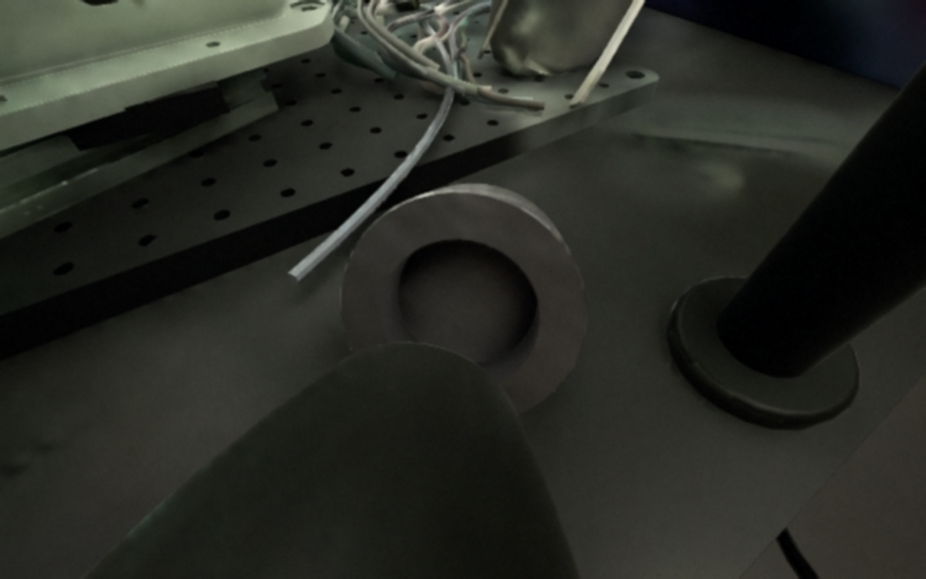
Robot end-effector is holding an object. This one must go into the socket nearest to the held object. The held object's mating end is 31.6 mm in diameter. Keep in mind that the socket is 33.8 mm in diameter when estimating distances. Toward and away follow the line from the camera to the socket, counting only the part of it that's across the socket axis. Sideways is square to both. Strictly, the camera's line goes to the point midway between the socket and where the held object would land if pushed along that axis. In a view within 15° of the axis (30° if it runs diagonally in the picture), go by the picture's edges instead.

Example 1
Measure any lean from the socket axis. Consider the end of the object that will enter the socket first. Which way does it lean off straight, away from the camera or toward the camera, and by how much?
Toward the camera, 8.3°
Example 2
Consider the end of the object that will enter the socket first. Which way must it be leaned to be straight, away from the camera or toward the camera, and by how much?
Away from the camera, 8.3°
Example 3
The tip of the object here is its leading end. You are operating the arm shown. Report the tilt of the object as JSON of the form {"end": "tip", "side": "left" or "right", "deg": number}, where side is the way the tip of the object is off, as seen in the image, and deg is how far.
{"end": "tip", "side": "left", "deg": 4.4}
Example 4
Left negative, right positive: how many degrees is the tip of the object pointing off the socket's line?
-4.4°
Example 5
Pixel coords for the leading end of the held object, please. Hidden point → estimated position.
(419, 416)
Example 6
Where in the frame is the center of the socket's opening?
(458, 318)
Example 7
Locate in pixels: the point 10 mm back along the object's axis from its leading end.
(400, 485)
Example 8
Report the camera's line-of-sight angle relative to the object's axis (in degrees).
46.1
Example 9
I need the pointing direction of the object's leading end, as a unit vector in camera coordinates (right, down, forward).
[0.11, -0.45, 0.89]
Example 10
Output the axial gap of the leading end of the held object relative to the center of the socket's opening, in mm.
35
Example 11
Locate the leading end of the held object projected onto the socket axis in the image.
(419, 417)
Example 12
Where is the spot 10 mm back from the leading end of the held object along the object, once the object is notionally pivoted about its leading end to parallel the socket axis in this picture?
(397, 473)
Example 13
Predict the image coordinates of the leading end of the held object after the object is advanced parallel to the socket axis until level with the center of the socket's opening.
(458, 318)
